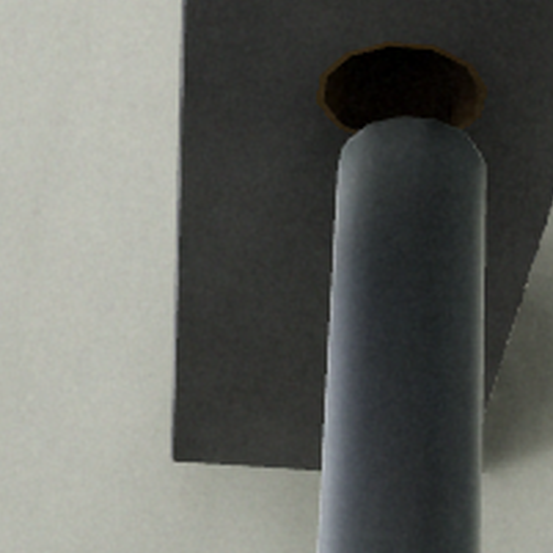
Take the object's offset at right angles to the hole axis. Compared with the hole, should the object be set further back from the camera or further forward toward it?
Further forward
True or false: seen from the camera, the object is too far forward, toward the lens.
False
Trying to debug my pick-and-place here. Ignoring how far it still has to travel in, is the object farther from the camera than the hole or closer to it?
Farther
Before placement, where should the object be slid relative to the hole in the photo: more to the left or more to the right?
It should be slid more to the left.
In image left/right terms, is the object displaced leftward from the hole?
No
